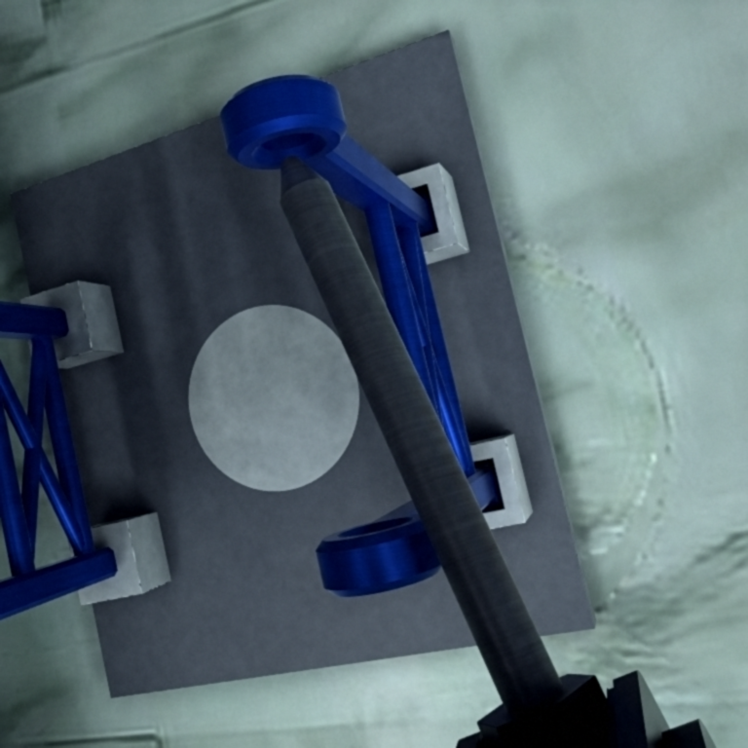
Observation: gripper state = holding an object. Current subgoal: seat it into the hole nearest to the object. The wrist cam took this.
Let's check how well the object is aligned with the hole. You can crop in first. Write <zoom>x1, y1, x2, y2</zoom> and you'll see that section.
<zoom>180, 110, 390, 320</zoom>
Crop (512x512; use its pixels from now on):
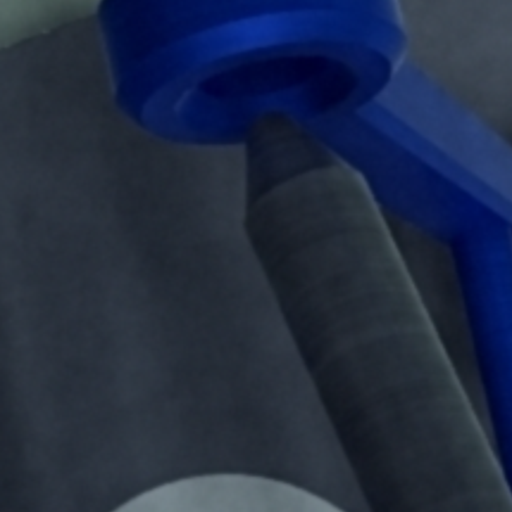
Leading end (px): [266, 122]
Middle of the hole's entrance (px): [267, 95]
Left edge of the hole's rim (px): [180, 114]
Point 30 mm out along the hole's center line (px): [337, 402]
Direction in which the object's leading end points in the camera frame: [-0.40, -0.89, 0.23]
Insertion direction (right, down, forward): [-0.22, -0.97, 0.07]
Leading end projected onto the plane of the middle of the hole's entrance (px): [259, 91]
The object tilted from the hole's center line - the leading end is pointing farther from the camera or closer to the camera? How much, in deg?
10 deg farther
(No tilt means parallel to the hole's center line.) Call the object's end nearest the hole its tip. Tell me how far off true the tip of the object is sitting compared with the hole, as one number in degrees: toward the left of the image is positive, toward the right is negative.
11°
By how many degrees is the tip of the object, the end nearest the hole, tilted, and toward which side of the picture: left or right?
11° to the left
